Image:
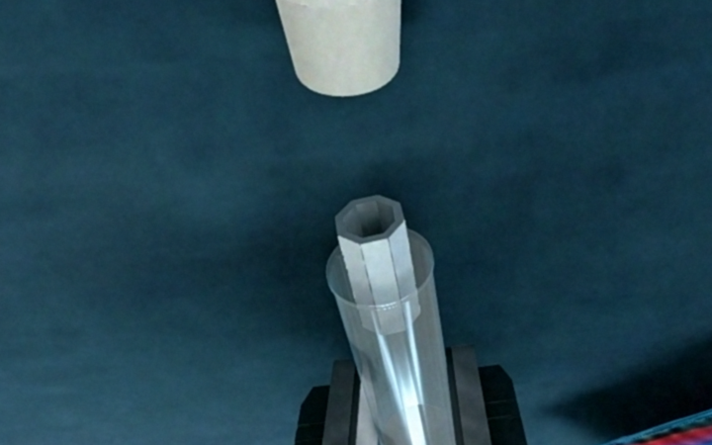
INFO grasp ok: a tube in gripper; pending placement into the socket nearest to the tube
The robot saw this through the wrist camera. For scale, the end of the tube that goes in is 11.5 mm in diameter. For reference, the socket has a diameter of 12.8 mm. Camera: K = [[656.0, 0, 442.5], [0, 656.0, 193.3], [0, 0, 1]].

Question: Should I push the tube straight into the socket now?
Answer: Not yet. Tilt the tube's back end 4.4° to the left and 3.8° away from the viewer, pivoting on its leading end. Shift the tube 3 mm away from the viewer. Then slide it straight in.
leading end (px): (369, 218)
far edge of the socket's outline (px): (345, 44)
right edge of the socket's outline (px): (393, 64)
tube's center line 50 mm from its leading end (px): (406, 384)
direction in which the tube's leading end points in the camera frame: [-0.09, -0.75, -0.65]
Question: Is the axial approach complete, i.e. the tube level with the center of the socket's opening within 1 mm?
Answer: no
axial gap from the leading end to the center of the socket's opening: 28 mm
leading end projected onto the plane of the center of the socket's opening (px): (352, 78)
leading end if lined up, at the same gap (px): (365, 208)
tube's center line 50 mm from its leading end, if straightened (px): (387, 374)
